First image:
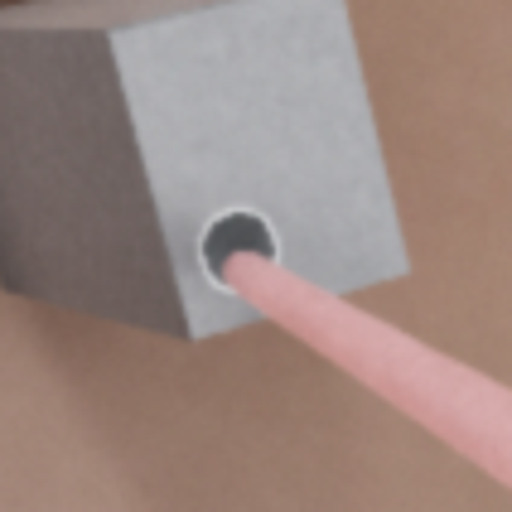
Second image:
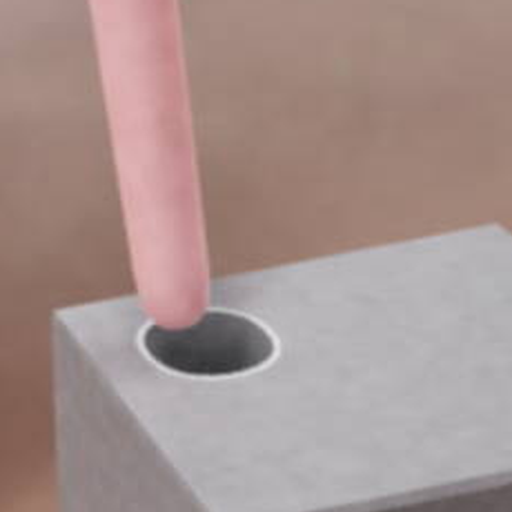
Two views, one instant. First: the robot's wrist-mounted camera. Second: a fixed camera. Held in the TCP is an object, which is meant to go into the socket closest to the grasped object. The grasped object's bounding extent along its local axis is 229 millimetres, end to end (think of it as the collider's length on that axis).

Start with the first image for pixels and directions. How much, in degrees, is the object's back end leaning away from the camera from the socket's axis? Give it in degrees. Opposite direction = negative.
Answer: -4
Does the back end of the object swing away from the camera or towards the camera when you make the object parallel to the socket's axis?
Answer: Away
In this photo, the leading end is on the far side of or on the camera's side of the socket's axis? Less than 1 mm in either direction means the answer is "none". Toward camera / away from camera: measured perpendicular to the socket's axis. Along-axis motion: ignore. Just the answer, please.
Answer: none
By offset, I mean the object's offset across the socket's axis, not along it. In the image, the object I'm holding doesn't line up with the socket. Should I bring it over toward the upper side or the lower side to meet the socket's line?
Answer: upper
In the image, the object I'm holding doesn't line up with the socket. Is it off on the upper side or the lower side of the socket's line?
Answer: lower
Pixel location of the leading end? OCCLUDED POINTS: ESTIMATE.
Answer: (237, 268)
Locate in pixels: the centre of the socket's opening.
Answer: (239, 250)
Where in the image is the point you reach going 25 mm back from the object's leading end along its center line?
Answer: (322, 320)
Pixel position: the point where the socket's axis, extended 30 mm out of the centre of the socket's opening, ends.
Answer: (370, 275)
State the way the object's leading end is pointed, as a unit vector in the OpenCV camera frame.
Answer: [-0.48, -0.29, 0.83]
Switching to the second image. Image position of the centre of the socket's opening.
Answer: (207, 342)
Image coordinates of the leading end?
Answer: (178, 326)
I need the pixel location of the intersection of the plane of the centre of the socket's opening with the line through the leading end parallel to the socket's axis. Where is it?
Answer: (178, 339)
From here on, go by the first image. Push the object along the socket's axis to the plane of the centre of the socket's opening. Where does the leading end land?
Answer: (234, 267)
